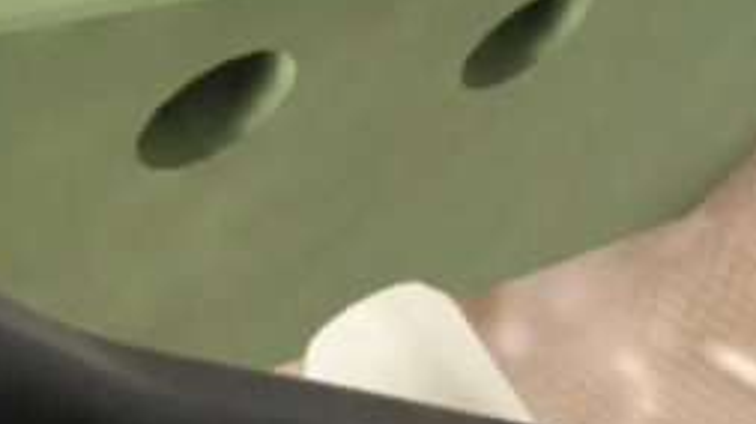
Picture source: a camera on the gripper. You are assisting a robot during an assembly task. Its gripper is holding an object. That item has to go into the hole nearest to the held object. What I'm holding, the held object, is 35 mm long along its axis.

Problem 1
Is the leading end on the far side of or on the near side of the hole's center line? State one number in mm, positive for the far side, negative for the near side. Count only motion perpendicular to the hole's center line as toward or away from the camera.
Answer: 2

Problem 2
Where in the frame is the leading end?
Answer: (360, 313)

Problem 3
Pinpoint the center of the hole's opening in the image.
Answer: (216, 111)

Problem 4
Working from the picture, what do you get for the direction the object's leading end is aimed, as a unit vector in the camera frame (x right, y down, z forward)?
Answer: [-0.54, -0.81, 0.22]

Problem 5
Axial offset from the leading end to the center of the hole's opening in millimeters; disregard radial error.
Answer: 12 mm

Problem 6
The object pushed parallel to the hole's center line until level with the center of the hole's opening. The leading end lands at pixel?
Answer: (229, 119)

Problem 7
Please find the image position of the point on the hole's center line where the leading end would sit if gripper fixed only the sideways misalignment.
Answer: (349, 309)
